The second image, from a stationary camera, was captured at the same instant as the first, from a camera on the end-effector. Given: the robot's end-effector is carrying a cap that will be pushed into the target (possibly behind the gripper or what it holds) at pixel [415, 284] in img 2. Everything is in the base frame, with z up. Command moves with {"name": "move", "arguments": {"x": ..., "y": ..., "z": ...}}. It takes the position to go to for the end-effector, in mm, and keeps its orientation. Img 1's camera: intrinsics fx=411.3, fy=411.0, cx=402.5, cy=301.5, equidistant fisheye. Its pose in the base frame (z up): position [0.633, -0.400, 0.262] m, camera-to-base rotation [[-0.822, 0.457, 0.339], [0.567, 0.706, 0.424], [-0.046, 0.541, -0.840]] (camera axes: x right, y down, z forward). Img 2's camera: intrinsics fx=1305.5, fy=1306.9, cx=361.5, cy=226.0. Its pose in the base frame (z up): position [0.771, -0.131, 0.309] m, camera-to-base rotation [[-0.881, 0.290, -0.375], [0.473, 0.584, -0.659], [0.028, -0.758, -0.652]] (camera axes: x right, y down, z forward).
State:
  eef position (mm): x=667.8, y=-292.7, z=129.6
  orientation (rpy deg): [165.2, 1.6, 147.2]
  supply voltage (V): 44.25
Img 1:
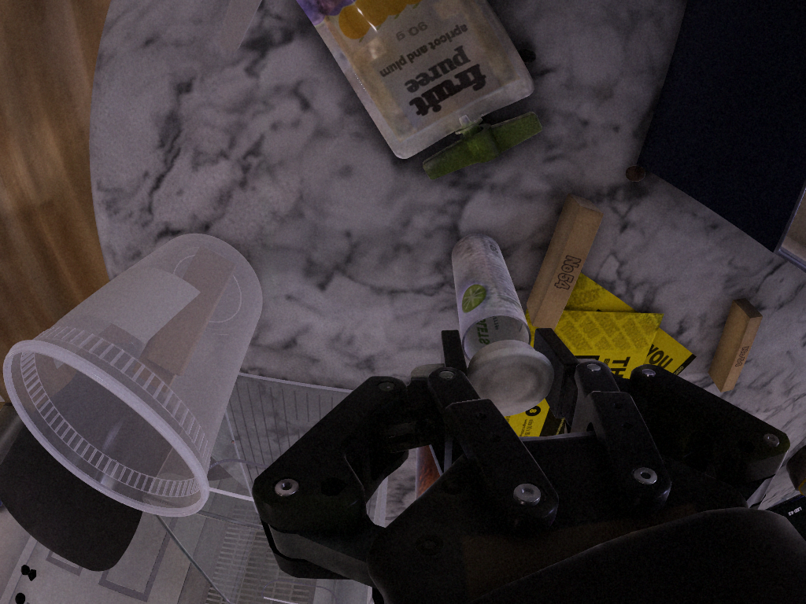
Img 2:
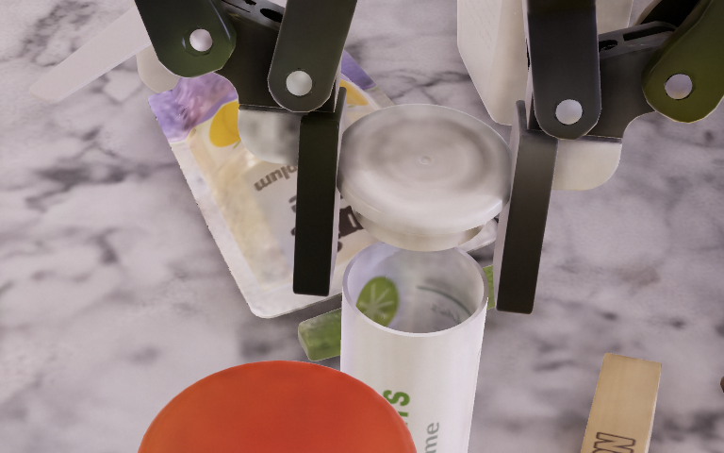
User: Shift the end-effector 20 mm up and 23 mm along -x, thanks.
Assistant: {"name": "move", "arguments": {"x": 644.8, "y": -292.7, "z": 149.6}}
